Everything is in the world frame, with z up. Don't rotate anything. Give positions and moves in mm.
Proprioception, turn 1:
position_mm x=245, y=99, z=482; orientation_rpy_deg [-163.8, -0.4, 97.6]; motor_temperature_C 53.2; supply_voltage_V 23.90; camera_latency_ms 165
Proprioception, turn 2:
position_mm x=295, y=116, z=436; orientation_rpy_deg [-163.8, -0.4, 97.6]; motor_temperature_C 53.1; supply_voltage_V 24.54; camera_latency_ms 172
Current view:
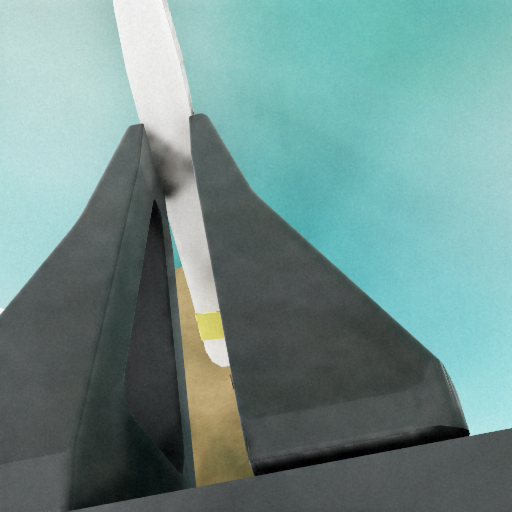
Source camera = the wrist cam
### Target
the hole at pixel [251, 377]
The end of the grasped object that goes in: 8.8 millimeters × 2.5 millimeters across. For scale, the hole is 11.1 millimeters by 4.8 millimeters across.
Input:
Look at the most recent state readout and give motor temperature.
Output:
53.1 C
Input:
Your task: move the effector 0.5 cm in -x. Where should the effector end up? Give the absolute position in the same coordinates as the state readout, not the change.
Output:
x=290, y=116, z=436
